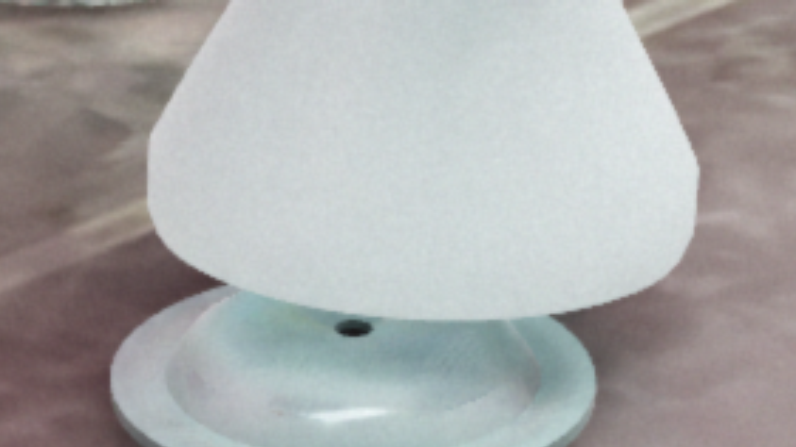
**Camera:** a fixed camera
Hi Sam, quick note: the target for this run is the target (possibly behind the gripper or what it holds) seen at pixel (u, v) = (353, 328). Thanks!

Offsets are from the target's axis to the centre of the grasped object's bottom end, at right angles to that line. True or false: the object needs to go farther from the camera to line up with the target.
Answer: False
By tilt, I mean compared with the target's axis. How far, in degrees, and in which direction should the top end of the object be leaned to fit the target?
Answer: 2° to the left
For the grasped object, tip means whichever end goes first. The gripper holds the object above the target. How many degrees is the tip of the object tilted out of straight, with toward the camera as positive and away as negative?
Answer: +5°
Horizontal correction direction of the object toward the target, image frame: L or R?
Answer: L
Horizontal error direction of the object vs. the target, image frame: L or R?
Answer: R
